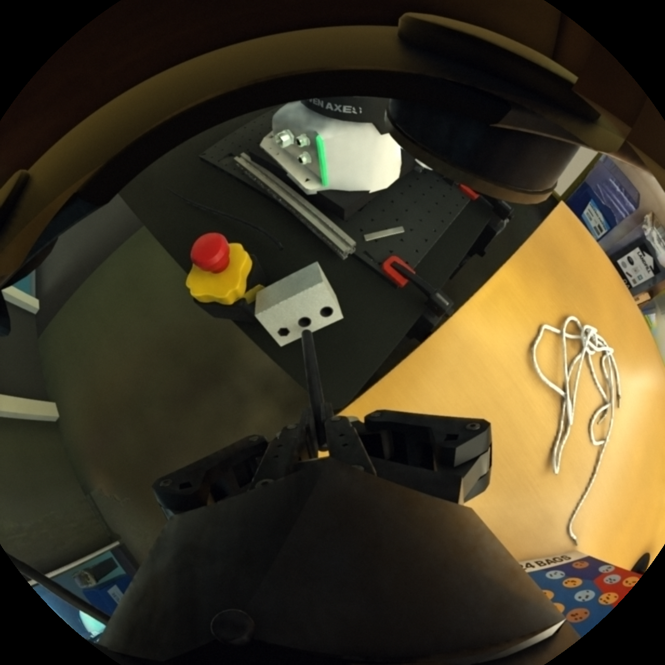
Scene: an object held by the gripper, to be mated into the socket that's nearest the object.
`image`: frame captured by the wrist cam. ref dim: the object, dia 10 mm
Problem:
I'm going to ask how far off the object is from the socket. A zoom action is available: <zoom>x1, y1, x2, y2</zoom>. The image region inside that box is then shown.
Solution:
<zoom>260, 280, 360, 380</zoom>
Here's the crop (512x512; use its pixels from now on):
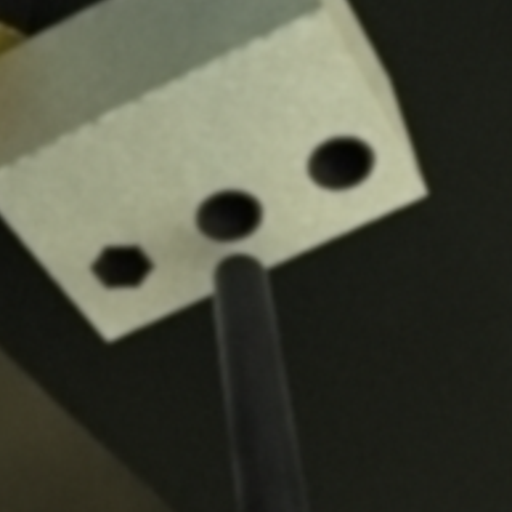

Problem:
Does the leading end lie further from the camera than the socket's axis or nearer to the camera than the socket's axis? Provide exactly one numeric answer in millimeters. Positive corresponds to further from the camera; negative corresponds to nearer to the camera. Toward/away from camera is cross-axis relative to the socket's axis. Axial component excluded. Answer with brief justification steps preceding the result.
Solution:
Leading end at (238, 269), socket at (229, 216)
Gap along the axis ≈ 10.7 mm
Pushed straight in, it lands at (232, 231)
Its miss has a component of 15.6 px further from the camera
Scale that way ≈ 4.12 px/mm
Offset = 15.6 / 4.12 = 3.8 mm
Final answer: 3.8

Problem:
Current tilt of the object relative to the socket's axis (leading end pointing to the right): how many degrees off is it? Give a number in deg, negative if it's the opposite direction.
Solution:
1

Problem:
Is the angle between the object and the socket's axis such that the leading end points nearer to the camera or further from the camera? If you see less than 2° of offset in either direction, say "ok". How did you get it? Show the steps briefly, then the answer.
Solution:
If it were straight, the object would be seen about 42° from end-on
It's seen about 35° from end-on
Its back end leans 42 - 35 = 7° nearer to the camera, so its leading end points further from the camera
Final answer: Further

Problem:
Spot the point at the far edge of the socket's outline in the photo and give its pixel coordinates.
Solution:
(232, 237)

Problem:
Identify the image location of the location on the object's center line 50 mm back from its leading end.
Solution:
(264, 454)

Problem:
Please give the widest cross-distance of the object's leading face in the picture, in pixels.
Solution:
50 px

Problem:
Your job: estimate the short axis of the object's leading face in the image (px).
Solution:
41 px

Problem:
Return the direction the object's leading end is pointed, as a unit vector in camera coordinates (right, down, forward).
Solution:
[-0.16, -0.57, 0.81]

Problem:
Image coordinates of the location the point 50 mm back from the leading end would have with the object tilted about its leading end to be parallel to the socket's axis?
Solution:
(272, 480)
